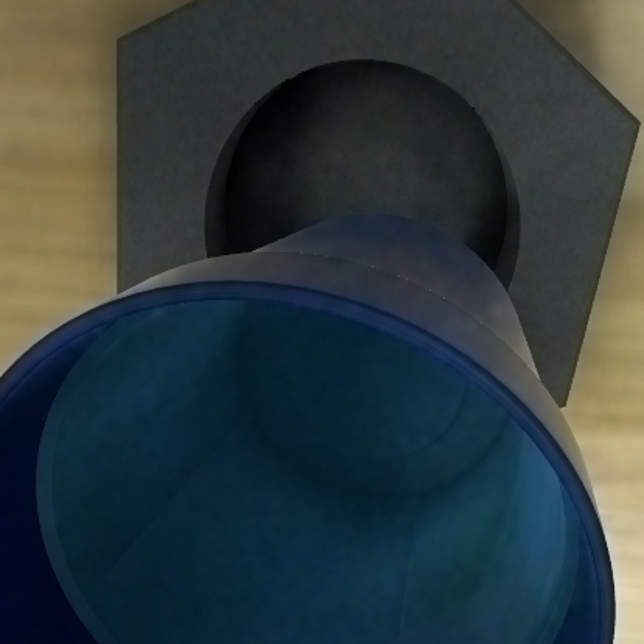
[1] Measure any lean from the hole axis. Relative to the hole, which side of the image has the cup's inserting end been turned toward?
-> Right

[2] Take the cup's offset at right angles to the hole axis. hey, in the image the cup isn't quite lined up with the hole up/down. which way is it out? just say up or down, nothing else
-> down

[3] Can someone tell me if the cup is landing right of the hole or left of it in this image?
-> It's landing right of it.

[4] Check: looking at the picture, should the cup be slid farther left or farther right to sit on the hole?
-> Farther left

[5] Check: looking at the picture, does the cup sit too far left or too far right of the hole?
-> Too far right

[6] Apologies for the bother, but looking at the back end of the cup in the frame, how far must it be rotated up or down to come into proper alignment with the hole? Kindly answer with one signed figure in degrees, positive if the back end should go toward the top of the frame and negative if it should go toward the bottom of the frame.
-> +2°

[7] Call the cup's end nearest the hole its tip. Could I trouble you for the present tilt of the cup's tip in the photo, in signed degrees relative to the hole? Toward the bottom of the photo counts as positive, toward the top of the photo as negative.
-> -2°

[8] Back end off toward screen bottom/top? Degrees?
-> Toward screen bottom, 2°
